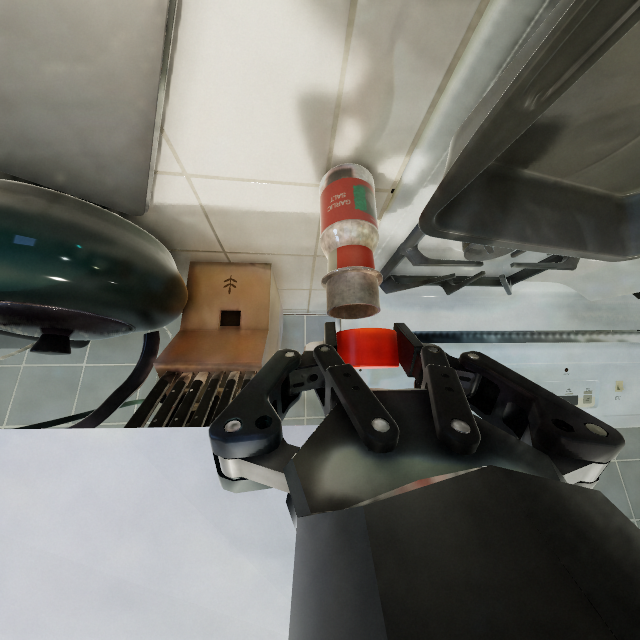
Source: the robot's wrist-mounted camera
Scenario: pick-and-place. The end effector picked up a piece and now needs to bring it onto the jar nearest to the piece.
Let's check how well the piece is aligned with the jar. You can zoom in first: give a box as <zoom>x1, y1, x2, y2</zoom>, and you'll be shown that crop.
<zoom>310, 280, 440, 410</zoom>
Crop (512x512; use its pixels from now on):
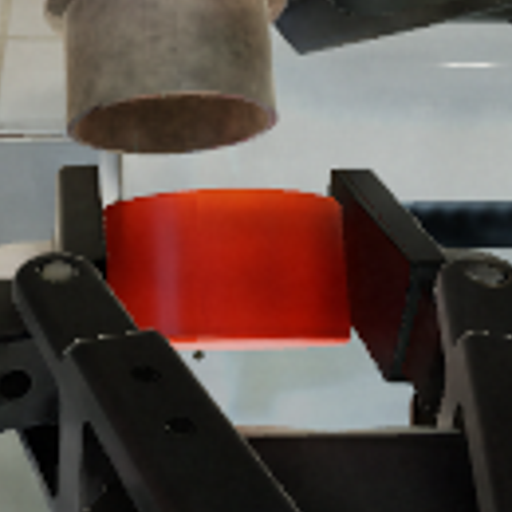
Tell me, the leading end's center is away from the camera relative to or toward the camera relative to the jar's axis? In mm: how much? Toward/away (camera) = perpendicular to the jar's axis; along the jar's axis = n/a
Unclear from this view: somewhere between 4.0 mm toward and 6.0 mm away. I'd look again from closer, or from another side.
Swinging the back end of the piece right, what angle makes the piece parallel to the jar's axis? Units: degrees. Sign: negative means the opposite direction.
1
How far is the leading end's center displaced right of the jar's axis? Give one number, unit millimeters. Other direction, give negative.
6.9
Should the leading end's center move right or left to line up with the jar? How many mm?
left, 6.9 mm
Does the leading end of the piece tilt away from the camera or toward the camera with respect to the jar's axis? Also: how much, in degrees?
toward, 2°
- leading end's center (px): x=215, y=211
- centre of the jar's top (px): x=170, y=127
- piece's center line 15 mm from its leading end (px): x=219, y=296
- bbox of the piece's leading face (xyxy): [95, 187, 340, 230]
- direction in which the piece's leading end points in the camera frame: [-0.01, -0.97, 0.24]
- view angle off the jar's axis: 73°
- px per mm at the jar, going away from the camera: 1.6
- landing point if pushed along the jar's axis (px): x=209, y=131
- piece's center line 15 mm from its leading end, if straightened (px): x=221, y=295
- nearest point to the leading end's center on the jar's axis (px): x=175, y=208
